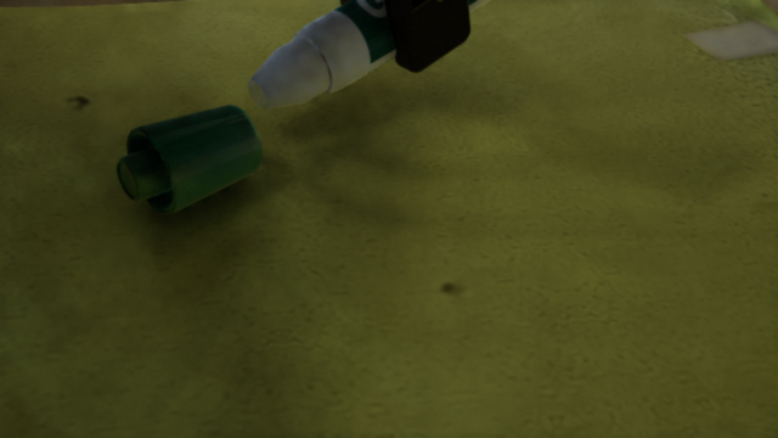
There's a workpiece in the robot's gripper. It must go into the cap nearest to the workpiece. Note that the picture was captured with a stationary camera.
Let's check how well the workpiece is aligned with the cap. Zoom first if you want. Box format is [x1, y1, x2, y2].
[100, 0, 420, 320]
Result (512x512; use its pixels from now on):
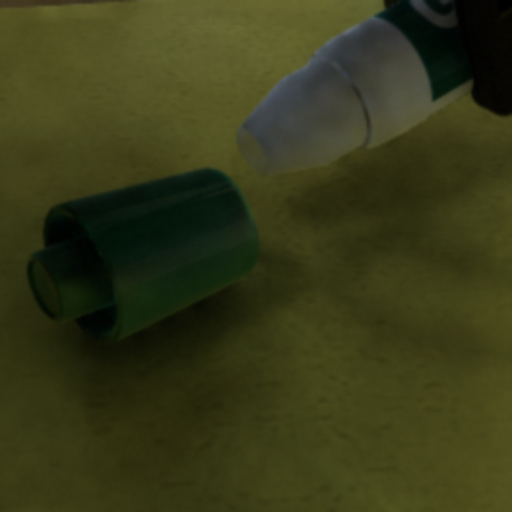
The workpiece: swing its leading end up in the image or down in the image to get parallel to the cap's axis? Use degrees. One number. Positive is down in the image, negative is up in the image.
-10
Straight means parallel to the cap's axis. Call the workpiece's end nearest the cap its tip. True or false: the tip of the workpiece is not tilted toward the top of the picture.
True
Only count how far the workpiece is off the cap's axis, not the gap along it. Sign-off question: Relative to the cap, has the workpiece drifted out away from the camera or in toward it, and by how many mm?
Out away from the camera, 7 mm
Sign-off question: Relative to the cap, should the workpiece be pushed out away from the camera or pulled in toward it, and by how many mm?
In toward the camera, 7 mm
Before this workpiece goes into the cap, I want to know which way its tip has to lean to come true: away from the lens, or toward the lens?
Toward the lens
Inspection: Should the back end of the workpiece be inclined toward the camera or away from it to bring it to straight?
The back end should be inclined 8° away from the camera.
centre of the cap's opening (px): (226, 222)
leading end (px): (252, 152)
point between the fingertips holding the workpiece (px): (490, 58)
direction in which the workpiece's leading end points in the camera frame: [-0.74, 0.52, -0.43]
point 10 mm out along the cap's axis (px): (283, 201)
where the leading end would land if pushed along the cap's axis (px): (184, 174)
